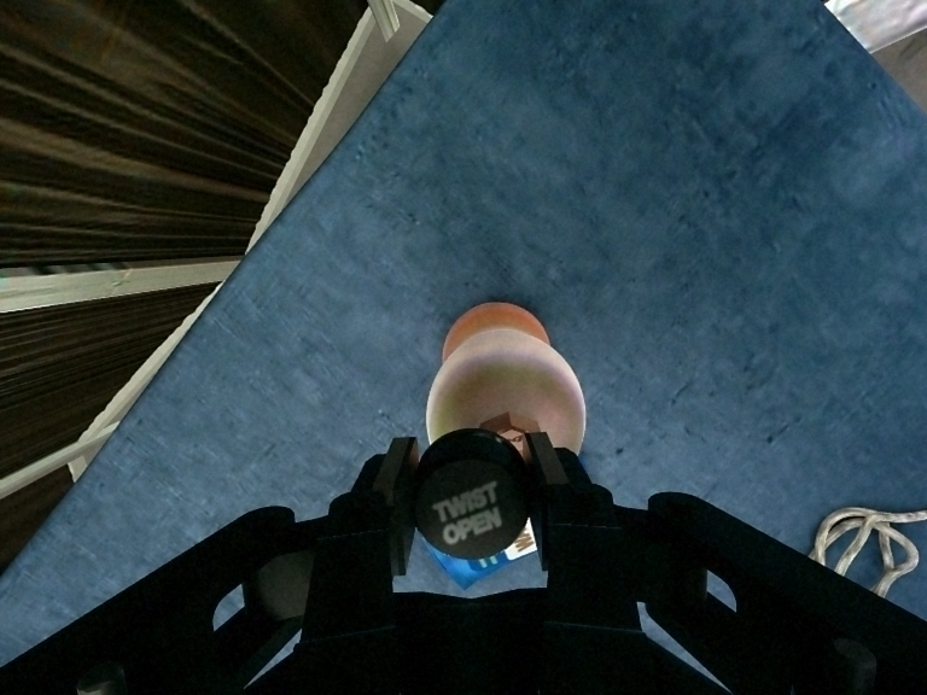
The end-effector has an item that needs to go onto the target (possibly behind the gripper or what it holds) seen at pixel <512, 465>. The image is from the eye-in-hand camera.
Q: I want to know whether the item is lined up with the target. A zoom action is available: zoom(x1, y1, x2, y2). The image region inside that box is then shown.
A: zoom(370, 350, 630, 610)
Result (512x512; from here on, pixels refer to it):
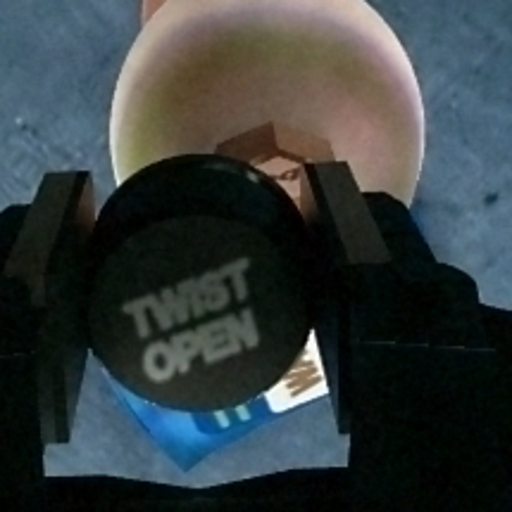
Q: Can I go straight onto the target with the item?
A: Not yet. Move the item 12.9 mm right and 3.4 mm away from the camera. Then guide it straight on.
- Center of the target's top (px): [280, 227]
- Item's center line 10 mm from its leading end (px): [200, 290]
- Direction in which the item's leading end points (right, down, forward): [0.01, -0.22, 0.97]
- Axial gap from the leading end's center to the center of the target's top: 15.0 mm
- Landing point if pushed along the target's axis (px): [199, 214]
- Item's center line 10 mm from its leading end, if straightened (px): [199, 288]
